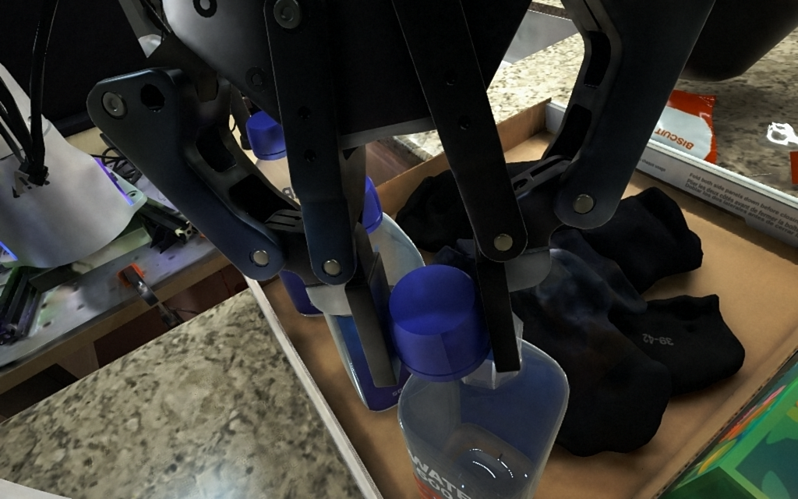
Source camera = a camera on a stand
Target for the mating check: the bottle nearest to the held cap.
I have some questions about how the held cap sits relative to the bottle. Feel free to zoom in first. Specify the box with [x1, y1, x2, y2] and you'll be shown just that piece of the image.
[330, 240, 570, 480]
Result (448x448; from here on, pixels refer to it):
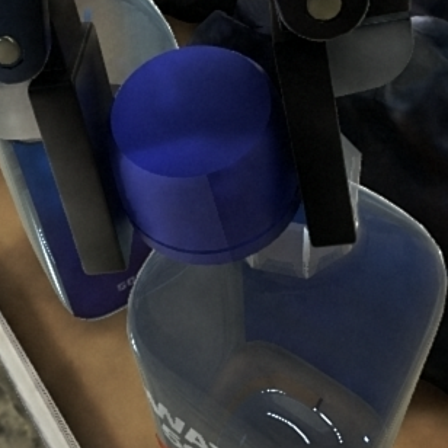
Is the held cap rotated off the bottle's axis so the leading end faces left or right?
Right
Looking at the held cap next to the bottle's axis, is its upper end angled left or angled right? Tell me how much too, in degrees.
Left, 6°
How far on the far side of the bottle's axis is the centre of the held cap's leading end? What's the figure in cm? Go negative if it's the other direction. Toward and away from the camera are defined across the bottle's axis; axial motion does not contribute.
-0.55
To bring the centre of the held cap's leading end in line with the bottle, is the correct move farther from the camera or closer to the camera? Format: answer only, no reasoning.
Farther
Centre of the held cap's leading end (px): (212,181)
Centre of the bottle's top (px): (288,166)
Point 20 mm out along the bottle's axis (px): (289,98)
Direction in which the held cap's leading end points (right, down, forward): [0.24, 0.68, 0.69]
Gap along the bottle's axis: 0.45 cm
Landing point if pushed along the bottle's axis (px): (213,195)
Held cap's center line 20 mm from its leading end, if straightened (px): (203,112)
